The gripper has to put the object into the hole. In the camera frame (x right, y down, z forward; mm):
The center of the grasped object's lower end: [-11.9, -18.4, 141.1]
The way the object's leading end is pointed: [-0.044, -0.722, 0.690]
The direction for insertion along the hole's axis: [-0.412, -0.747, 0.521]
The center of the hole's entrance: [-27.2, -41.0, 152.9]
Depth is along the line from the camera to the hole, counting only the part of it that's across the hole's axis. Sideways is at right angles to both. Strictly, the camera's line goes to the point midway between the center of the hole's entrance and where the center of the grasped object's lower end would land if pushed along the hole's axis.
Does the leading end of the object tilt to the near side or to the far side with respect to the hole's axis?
far side
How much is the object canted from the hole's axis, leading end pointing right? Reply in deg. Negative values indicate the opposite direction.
18
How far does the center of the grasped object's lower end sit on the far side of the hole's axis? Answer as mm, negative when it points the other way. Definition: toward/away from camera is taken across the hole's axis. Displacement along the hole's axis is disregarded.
4.1
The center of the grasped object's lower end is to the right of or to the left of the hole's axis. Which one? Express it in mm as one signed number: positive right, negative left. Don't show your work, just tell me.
2.6
